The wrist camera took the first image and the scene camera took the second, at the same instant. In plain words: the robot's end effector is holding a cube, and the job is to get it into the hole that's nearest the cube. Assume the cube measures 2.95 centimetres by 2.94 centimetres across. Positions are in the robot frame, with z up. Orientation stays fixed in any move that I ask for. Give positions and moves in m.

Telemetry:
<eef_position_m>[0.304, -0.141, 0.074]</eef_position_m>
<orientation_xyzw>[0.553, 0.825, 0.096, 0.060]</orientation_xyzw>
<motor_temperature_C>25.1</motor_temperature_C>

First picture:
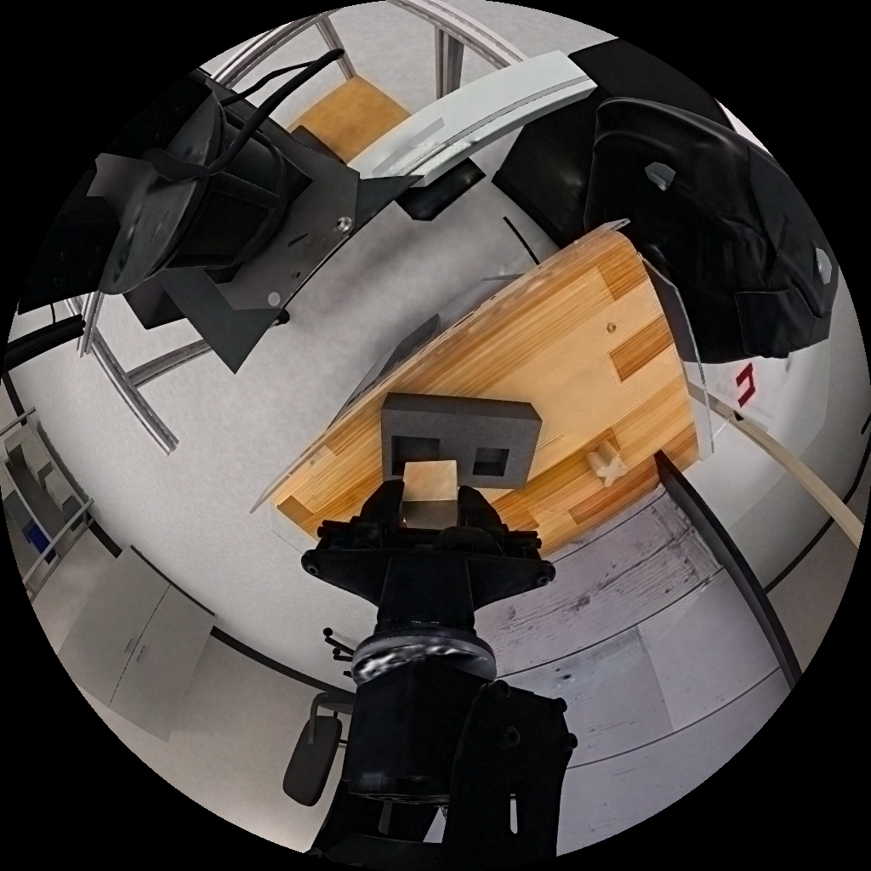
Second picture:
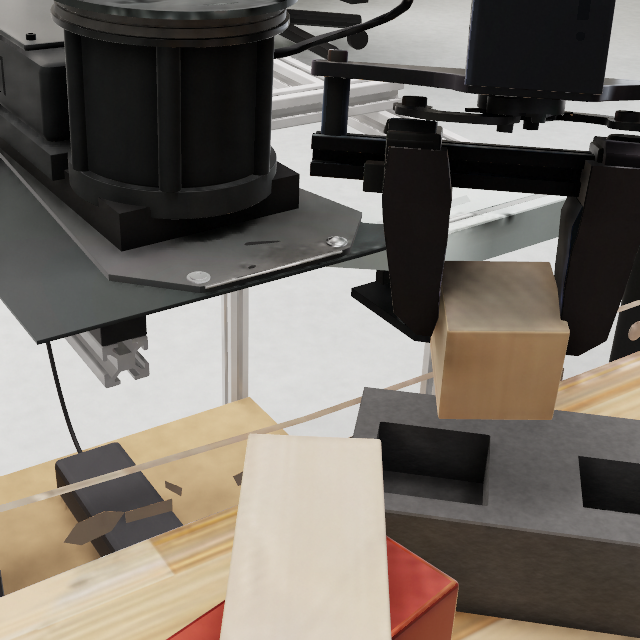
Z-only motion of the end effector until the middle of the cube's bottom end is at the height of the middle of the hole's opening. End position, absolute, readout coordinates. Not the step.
[0.304, -0.141, 0.048]
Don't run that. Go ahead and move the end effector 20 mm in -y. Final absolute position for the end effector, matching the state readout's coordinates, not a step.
[0.304, -0.161, 0.074]
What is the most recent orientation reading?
[0.553, 0.825, 0.096, 0.060]
